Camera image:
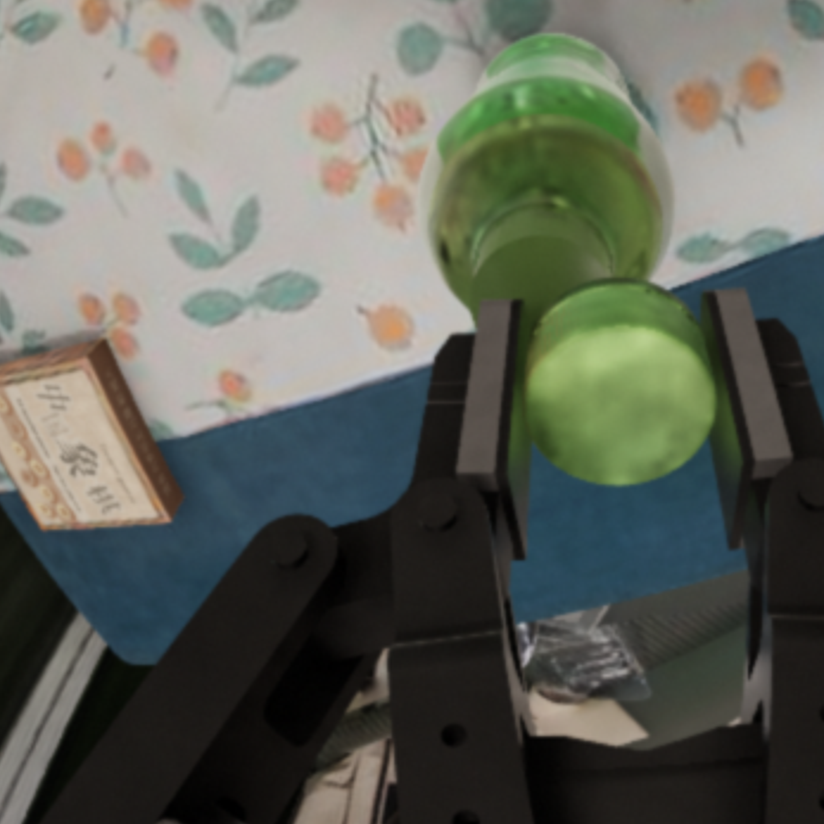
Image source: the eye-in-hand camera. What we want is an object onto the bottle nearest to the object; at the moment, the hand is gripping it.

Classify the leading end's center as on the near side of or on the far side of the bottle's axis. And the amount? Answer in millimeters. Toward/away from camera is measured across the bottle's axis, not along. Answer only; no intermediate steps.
Far side, 7.4 mm
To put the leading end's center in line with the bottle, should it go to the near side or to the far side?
Near side
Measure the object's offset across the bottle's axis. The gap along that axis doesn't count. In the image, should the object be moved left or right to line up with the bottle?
Left
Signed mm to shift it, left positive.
12.5 mm
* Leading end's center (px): (616, 358)
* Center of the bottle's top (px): (541, 304)
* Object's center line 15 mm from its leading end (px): (619, 405)
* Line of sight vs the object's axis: 29°
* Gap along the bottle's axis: 7.5 mm
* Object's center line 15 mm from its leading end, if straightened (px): (623, 405)
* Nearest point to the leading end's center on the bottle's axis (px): (540, 323)
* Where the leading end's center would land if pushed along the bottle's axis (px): (613, 338)
